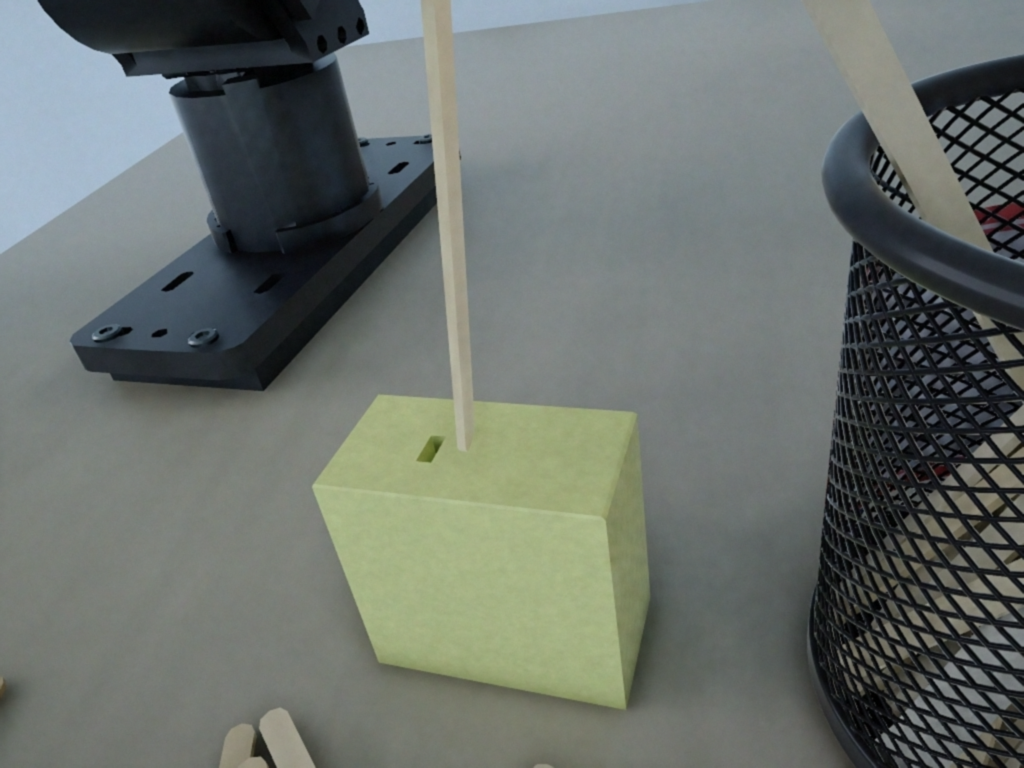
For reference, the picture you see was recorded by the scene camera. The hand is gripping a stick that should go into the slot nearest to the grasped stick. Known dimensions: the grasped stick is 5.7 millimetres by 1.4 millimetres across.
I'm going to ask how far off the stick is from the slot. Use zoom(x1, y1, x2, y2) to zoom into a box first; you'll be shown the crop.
zoom(370, 320, 670, 620)
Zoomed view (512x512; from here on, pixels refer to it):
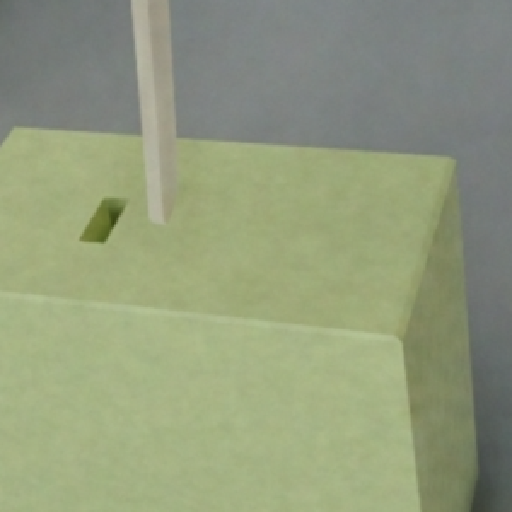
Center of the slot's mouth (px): (104, 219)
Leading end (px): (165, 212)
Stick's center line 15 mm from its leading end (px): (157, 105)
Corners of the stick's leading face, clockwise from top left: (164, 193), (178, 195), (165, 232), (151, 230)
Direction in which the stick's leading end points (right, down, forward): [0.00, 0.70, 0.72]
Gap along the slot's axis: 5.2 mm
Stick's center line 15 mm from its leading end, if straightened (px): (136, 85)
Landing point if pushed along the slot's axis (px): (174, 253)
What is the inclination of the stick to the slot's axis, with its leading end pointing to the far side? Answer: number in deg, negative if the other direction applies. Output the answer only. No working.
13
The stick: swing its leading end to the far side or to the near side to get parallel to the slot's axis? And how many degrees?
Near side, 13°
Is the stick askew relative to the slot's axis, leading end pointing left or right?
Left
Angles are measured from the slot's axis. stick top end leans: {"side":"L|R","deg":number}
{"side":"R","deg":5}
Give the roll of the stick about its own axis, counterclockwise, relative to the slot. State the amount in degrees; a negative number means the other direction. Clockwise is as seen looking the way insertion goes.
4
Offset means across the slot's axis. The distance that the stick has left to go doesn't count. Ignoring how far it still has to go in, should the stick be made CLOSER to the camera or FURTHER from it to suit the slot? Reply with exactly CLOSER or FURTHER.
FURTHER
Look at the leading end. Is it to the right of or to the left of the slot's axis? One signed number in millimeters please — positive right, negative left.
6.1
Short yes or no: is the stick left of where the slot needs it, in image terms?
No
